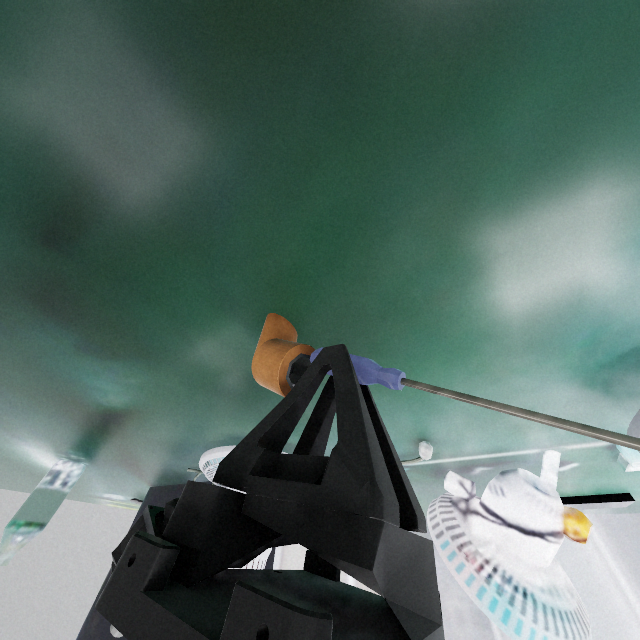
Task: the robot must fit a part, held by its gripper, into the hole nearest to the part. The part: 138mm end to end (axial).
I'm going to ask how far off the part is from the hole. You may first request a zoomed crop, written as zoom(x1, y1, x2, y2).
zoom(270, 300, 390, 420)
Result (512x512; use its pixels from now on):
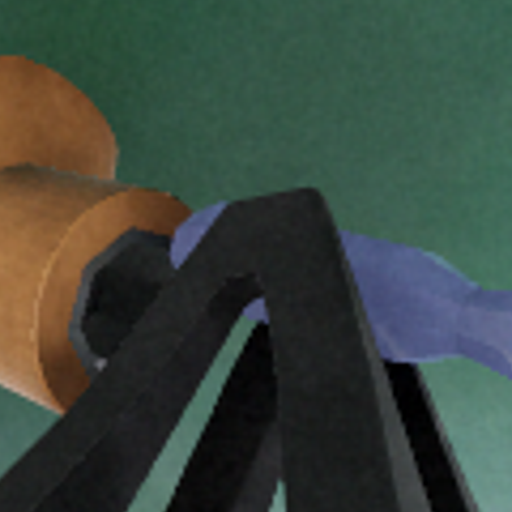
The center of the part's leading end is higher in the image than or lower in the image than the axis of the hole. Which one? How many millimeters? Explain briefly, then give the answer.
Leading end at [193, 246], hole at [134, 308]
Gap along the axis ≈ 2.0 mm
Pushed straight in, it lands at [184, 244]
Its miss has a component of 75.4 px up in the image
Scale that way ≈ 6.82 px/mm
Offset = 75.4 / 6.82 = 11.1 mm
So: Higher, 11.1 mm
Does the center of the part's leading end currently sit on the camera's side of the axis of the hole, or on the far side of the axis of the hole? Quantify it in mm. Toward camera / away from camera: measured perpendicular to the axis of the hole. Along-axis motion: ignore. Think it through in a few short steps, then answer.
Leading end at [193, 246], hole at [134, 308]
Gap along the axis ≈ 2.0 mm
Pushed straight in, it lands at [184, 244]
Its miss has a component of 29.4 px away from the camera
Scale that way ≈ 4.77 px/mm
Offset = 29.4 / 4.77 = 6.2 mm
So: Far side, 6.2 mm
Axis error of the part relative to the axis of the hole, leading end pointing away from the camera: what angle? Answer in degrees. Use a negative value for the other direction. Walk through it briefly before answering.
If it were straight, the part would be seen about 46° from end-on
It's seen about 47° from end-on
Its tail end leans 47 - 46 = 1° away from the camera, so its leading end points towards the camera
So: -1
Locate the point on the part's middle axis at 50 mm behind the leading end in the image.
[496, 328]
